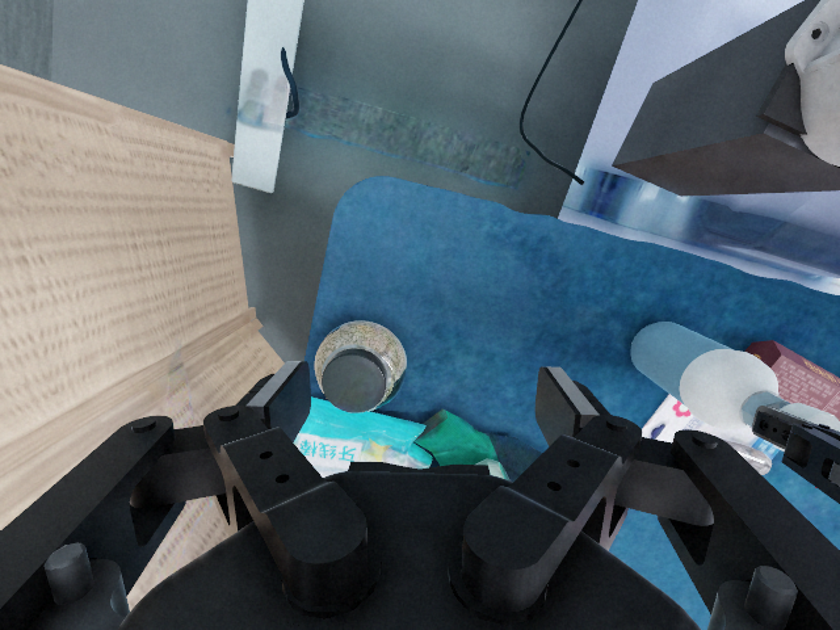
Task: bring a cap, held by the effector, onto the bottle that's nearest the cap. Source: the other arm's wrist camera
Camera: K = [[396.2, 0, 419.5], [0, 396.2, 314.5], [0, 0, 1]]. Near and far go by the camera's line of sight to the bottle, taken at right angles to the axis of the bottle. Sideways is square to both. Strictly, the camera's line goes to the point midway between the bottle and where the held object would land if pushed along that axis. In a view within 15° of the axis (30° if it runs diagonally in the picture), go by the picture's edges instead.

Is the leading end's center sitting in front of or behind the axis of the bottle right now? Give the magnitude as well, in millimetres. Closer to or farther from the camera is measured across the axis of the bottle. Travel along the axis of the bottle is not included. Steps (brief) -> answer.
Leading end at [792, 427], bottle at [776, 419]
Gap along the axis ≈ 10.4 mm
Pushed straight on, it lands at [780, 419]
Its miss has a component of 2.6 px away from the viewer
Scale that way ≈ 1.22 px/mm
Offset = 2.6 / 1.22 = 2.1 mm
So: behind, 2.1 mm
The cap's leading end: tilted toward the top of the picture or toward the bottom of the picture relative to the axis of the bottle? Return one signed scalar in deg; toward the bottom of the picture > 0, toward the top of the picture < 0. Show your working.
Leading end at [792, 427]
10 mm back along its center line: [807, 433]
If it were straight, that would be at [805, 435]
The difference has a component of 2.1 px toward the top of the picture
At about 1.56 px/mm, that's 2.1 / 1.56 = 1.3 mm
Its back end leans asin(1.3 / 10) = 7° that way, so its leading end points toward the bottom of the picture
So: 7
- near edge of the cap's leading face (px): [773, 415]
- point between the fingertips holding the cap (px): [794, 427]
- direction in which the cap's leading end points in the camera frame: [-0.06, -0.16, 0.98]
